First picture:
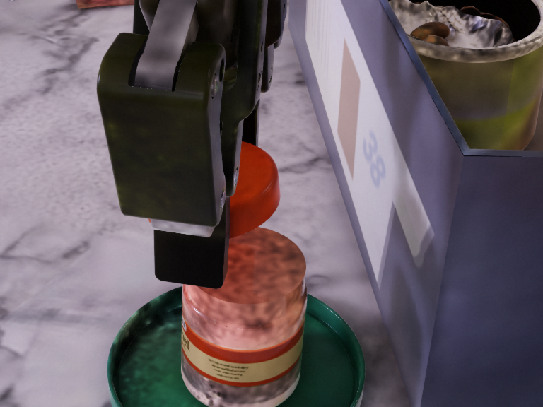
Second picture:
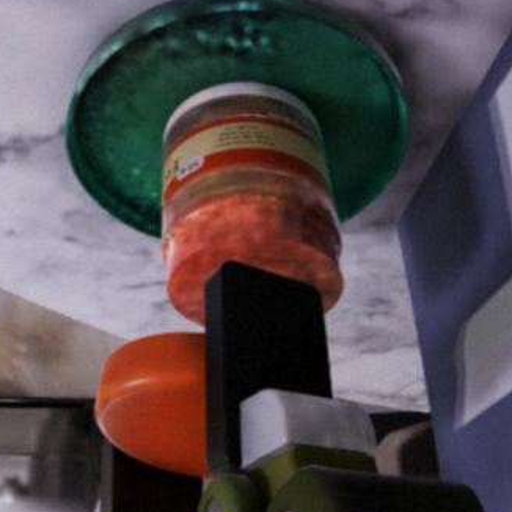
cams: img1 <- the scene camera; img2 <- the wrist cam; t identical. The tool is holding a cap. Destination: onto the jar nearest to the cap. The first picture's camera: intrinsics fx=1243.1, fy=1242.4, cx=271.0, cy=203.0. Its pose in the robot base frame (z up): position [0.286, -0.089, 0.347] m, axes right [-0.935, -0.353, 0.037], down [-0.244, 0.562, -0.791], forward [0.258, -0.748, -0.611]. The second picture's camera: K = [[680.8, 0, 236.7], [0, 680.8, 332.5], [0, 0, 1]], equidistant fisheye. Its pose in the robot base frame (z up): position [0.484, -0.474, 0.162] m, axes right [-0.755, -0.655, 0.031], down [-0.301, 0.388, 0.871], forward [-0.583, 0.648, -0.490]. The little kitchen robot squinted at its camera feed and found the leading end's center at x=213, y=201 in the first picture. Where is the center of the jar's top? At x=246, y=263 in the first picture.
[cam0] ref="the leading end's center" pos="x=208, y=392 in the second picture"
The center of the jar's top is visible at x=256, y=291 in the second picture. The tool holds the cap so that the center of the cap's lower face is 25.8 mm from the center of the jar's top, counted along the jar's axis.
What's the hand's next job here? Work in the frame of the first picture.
Tilt the cap's rear end 9° to the right, pivoting on its leading end. Shift the cap 11.3 mm to the right and 0.6 mm away from the viewer. Then push it straight on.
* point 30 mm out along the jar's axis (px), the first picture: x=248, y=190
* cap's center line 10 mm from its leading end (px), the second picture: x=202, y=437
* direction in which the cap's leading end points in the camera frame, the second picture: [0.10, -0.82, 0.56]
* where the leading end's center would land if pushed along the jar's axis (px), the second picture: x=207, y=284
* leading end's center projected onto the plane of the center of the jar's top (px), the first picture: x=212, y=263
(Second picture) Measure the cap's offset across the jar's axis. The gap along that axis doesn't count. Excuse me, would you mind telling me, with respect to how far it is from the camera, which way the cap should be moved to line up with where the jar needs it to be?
Farther from the camera
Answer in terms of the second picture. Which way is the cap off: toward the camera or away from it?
Toward the camera, 3.4 mm.
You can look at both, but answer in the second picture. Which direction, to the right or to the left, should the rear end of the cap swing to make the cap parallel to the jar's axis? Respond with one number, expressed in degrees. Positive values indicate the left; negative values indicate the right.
-7
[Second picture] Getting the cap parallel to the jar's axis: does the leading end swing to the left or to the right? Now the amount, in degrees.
7° left
